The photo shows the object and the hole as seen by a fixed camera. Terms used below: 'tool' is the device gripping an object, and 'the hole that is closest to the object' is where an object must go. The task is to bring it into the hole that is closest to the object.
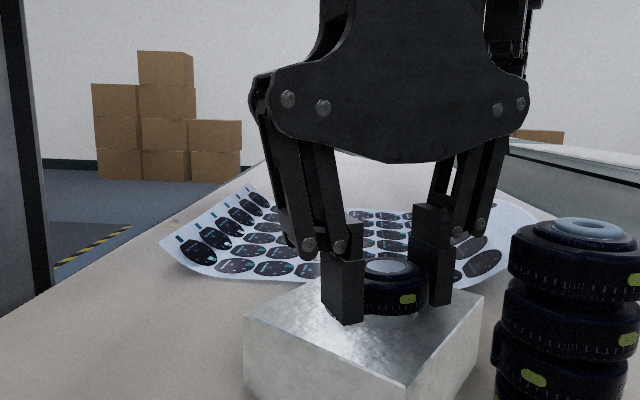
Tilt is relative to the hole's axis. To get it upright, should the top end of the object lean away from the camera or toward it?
toward
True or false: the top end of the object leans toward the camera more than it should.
False
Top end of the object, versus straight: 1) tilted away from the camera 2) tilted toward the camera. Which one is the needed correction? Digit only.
2
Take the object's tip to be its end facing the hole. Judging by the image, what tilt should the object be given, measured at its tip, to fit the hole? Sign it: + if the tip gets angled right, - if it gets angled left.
-2.9°
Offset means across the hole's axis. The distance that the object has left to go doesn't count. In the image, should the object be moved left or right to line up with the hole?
Left
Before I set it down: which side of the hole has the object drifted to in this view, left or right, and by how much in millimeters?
Right, 4 millimeters
